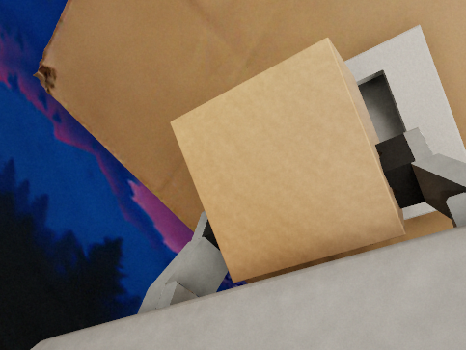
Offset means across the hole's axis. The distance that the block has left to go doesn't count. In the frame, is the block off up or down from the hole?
down

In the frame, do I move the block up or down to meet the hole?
up

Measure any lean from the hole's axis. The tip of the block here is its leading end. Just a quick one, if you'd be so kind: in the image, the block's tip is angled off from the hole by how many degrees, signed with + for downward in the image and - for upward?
+5.0°

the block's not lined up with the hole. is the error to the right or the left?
to the left

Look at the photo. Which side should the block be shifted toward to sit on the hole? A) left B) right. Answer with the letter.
B

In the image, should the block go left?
No

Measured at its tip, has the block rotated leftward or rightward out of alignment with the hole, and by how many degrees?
Rightward, 2.1°
